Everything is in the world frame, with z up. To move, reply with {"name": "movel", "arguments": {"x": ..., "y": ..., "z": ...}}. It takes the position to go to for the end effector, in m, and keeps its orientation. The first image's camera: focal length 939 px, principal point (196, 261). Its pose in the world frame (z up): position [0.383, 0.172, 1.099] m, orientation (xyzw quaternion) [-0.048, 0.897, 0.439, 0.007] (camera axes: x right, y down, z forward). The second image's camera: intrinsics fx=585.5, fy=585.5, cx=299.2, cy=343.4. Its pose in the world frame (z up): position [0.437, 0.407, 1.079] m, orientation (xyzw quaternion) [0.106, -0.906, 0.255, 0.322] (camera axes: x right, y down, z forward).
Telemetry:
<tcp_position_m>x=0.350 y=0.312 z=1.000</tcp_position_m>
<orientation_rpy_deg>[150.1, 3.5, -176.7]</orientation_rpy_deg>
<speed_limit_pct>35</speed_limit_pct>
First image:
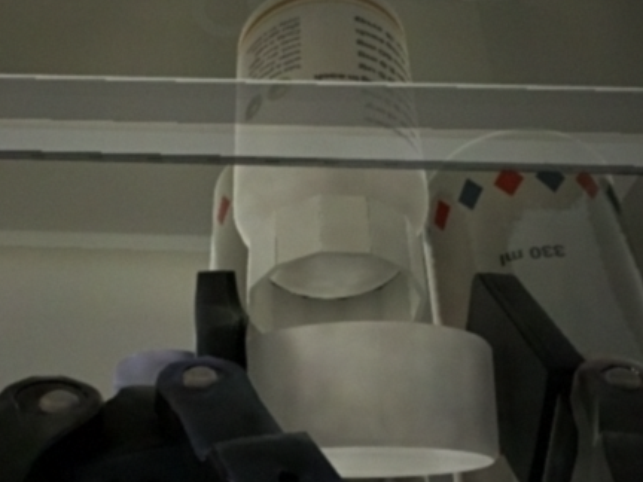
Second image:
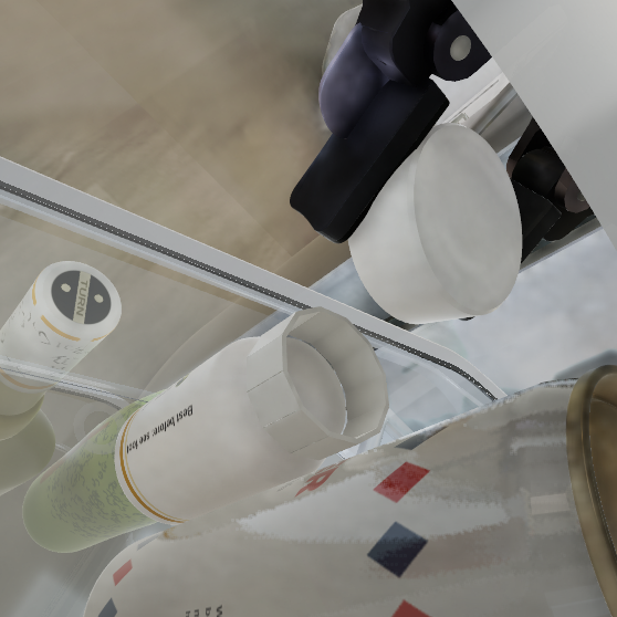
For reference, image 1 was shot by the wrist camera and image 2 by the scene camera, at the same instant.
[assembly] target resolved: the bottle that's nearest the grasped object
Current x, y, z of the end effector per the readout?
x=0.350 y=0.312 z=1.000
